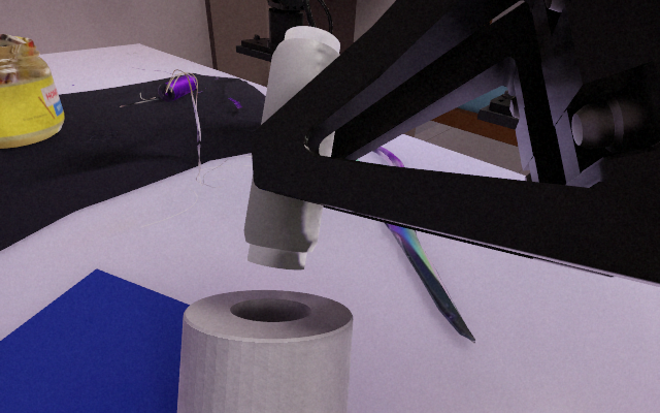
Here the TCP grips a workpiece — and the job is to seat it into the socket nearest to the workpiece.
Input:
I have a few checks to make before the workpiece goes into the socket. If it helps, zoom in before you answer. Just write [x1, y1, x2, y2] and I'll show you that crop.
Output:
[40, 0, 450, 410]
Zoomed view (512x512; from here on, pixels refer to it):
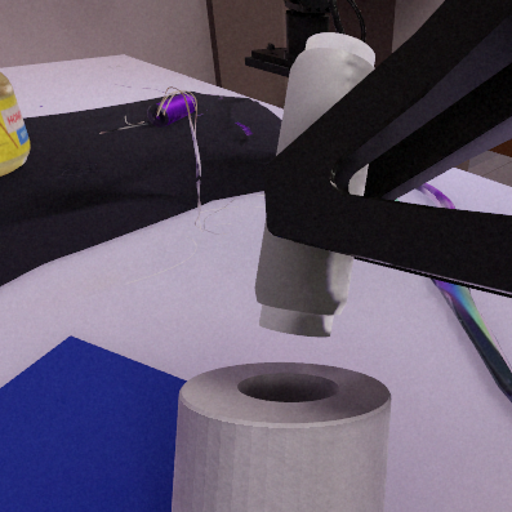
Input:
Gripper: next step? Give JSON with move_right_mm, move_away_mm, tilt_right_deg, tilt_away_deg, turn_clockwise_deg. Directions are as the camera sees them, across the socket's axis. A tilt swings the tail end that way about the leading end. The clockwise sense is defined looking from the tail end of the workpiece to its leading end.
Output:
{"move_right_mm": -0.4, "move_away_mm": 0.4, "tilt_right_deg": -6, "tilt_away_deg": -2, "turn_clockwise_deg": 0}
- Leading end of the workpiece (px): (294,330)
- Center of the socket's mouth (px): (289,386)
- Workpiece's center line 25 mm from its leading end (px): (314,207)
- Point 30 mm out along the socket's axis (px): (298,237)
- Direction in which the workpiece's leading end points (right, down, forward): [-0.16, 0.99, -0.05]
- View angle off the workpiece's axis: 82 deg
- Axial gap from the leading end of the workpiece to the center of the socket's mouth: 11 mm
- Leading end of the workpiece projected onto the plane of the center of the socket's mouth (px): (291,386)
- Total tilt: 6 deg
